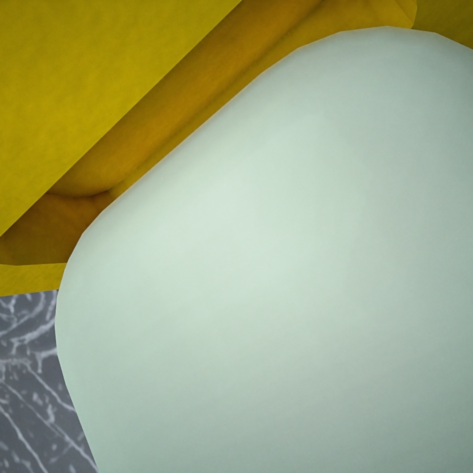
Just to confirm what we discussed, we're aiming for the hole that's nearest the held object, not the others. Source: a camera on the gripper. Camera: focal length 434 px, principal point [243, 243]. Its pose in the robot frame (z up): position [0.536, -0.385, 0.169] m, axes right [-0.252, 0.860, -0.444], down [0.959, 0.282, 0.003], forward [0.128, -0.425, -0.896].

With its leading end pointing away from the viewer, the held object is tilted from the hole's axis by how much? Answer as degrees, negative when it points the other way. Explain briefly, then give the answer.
If it were straight, the held object would be seen about 66° from end-on
It's seen about 64° from end-on
Its back end leans 66 - 64 = 2° toward the viewer, so its leading end points away from the viewer
Answer: 2
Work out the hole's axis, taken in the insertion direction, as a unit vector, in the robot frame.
[-0.67, -0.74, 0.00]
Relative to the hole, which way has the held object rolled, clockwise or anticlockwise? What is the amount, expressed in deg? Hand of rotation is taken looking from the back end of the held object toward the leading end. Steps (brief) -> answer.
Across its leading end, its midline runs from [131, 231] to [333, 69]
Matched to the hole, that would run from [131, 232] to [333, 69]
So it's rolled about 0°
Answer: 0°
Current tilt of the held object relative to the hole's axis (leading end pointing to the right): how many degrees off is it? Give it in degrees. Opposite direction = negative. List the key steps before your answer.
Leading end at [220, 160]
50 mm back along its center line: [357, 408]
If it were straight, that would be at [359, 405]
The difference has a component of 3.3 px to the left
At about 6.12 px/mm, that's 3.3 / 6.12 = 0.5 mm
Its back end leans asin(0.5 / 50) = 1° that way, so its leading end points to the right
Answer: 1
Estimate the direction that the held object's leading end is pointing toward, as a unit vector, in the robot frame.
[-0.67, -0.74, -0.03]
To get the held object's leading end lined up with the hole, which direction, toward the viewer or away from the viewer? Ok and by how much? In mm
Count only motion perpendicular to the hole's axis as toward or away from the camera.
Toward, 4.3 mm
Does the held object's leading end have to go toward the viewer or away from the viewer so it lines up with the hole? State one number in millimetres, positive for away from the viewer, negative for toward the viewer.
-4.3
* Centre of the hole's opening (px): [201, 146]
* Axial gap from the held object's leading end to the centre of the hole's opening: 2.3 mm
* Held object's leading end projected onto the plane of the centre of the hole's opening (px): [214, 150]
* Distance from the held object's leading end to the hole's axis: 4.7 mm
